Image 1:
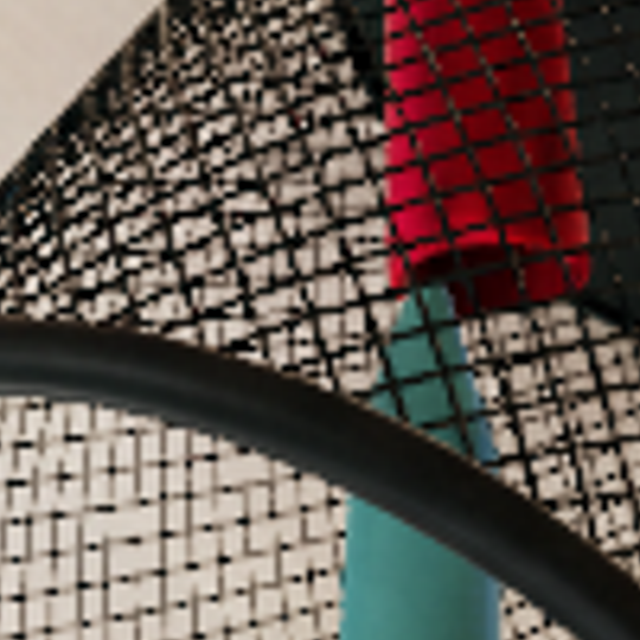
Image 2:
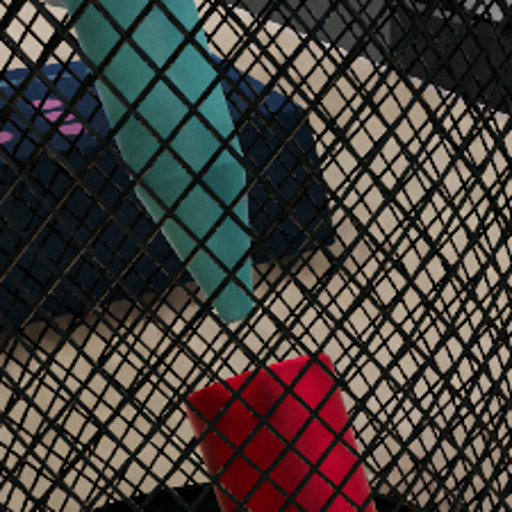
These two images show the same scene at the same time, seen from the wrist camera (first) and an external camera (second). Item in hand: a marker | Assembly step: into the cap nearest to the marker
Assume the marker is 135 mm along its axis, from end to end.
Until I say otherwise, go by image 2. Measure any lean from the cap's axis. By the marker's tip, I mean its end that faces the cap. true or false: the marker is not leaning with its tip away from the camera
false

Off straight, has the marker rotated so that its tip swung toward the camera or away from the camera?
Away from the camera

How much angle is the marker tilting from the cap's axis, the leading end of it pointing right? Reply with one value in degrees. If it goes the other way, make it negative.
1

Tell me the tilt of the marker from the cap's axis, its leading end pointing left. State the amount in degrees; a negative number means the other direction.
-1

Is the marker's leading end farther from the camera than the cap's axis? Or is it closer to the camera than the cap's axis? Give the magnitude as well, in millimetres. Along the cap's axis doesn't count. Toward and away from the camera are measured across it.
11 mm closer

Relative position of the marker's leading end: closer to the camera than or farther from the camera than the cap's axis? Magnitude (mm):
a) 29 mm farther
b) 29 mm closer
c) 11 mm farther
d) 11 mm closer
d
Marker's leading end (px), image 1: (427, 288)
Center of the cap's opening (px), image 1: (489, 279)
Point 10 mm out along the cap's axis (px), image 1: (495, 392)
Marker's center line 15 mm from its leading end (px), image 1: (424, 458)
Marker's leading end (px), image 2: (240, 320)
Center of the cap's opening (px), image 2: (256, 375)
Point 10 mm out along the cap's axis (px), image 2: (228, 289)
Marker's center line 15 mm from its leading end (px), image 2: (191, 178)
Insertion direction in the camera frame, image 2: [0.32, 0.95, -0.05]
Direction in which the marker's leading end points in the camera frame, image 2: [0.30, 0.95, 0.11]
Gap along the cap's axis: 5 mm
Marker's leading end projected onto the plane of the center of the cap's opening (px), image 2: (255, 365)
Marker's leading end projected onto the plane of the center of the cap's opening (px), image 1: (424, 232)

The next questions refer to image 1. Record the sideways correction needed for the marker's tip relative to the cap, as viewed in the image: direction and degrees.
Left, 3°

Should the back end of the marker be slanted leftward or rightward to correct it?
It should be slanted rightward.

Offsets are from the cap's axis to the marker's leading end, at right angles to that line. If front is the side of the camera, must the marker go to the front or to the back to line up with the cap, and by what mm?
To the back, 10 mm.

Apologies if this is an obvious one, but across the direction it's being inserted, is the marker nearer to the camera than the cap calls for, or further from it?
nearer
